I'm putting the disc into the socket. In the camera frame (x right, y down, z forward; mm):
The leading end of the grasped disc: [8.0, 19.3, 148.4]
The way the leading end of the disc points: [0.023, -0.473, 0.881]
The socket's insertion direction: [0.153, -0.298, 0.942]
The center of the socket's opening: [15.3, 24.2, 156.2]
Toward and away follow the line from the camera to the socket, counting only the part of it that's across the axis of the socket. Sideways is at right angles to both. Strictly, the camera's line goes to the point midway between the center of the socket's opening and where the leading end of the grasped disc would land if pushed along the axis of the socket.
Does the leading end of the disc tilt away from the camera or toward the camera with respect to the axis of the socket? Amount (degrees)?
10° toward
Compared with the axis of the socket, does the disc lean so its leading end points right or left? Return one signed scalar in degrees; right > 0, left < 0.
-9
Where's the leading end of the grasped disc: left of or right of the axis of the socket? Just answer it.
left
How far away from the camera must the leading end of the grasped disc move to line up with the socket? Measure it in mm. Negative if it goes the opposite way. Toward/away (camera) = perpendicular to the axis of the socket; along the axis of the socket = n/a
6.1
